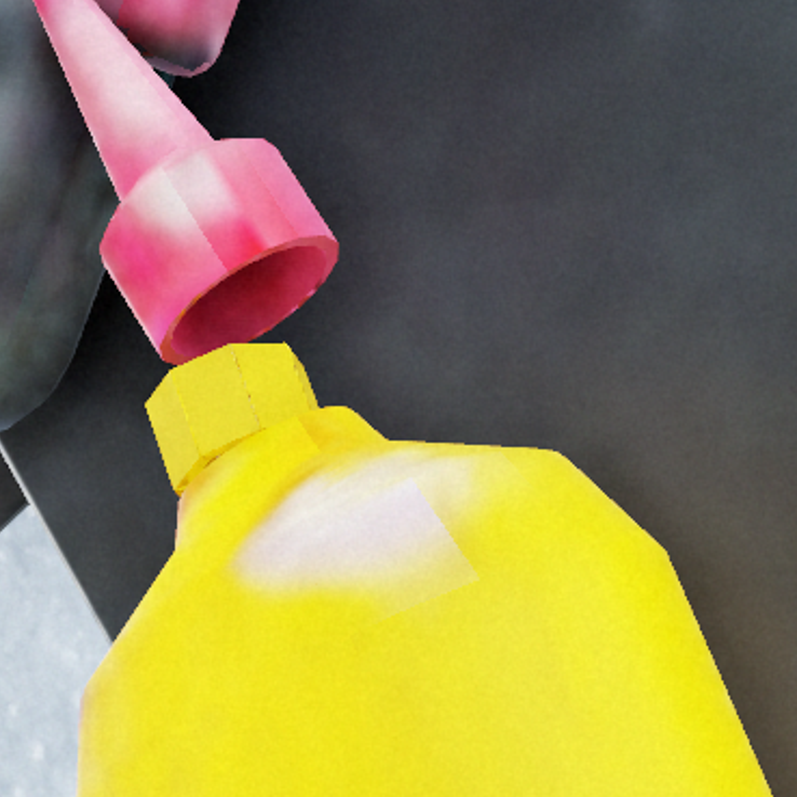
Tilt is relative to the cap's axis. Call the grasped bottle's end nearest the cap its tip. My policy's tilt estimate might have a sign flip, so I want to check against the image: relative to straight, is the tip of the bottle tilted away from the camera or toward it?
The tip is tilted away from the camera.

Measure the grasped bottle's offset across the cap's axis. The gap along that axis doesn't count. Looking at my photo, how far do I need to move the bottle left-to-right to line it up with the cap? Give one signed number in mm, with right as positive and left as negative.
+6 mm

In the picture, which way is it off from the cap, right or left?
left

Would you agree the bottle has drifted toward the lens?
No

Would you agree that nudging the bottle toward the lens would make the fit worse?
No

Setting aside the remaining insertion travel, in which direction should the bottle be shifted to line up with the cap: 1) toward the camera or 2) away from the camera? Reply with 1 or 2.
1

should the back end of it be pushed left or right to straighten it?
right

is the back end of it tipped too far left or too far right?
left
